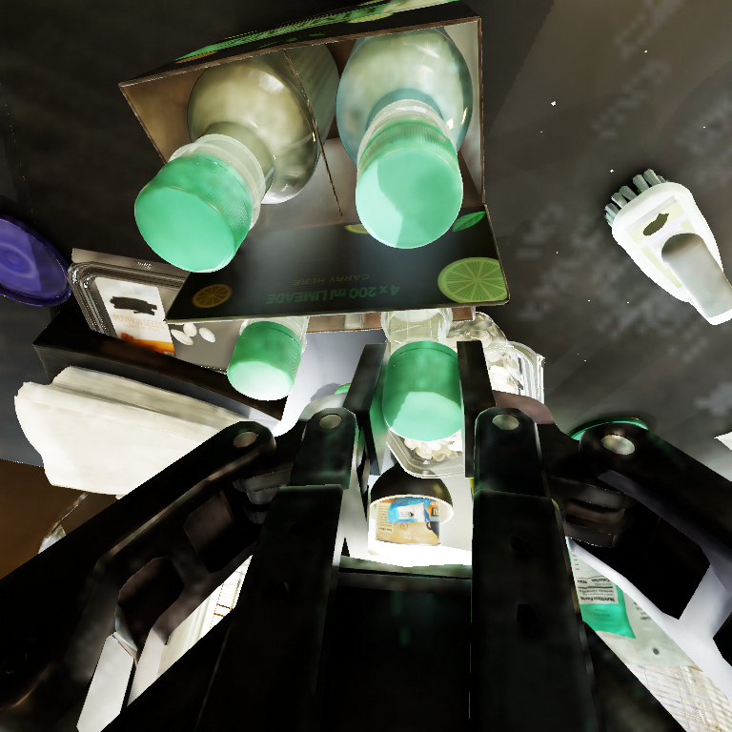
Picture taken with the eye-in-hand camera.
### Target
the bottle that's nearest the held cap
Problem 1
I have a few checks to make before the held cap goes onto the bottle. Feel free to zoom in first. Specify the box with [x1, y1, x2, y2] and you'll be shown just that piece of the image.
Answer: [340, 280, 520, 460]
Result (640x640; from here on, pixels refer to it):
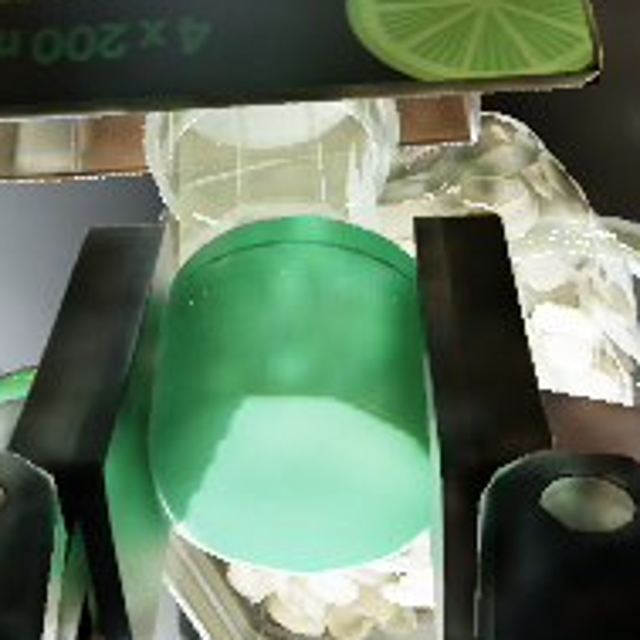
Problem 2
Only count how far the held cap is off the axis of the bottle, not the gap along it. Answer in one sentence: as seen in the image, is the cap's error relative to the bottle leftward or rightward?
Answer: Its error is rightward.
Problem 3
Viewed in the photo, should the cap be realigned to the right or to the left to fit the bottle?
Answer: Left
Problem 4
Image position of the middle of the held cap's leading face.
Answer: x=301, y=319
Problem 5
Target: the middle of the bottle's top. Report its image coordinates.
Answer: x=278, y=274
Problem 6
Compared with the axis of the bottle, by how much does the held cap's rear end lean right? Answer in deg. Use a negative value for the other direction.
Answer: -5
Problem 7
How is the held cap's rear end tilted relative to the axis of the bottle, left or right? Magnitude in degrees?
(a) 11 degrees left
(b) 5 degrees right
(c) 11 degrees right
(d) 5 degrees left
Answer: d
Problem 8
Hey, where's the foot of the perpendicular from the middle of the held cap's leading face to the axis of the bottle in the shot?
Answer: x=282, y=338
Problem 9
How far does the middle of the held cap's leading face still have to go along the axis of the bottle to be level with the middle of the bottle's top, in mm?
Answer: 8.1 mm
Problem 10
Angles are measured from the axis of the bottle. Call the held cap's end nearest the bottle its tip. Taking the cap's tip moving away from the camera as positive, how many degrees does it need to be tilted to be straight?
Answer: -5°
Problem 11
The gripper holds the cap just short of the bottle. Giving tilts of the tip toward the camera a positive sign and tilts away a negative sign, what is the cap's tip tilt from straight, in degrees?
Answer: -5°
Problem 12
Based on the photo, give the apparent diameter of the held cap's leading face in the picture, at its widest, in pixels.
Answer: 274 px
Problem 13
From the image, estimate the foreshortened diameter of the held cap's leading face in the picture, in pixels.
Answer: 195 px
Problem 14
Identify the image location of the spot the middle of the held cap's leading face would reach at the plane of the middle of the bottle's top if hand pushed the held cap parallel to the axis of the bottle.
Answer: x=296, y=255
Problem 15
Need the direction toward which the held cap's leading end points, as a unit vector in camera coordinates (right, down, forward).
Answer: [0.15, -0.68, 0.71]
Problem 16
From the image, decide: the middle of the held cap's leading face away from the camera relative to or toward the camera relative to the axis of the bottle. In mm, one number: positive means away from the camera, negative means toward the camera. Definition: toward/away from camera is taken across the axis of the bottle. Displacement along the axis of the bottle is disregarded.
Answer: -2.5
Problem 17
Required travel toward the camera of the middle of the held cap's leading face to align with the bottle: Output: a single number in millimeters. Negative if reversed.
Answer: -2.5
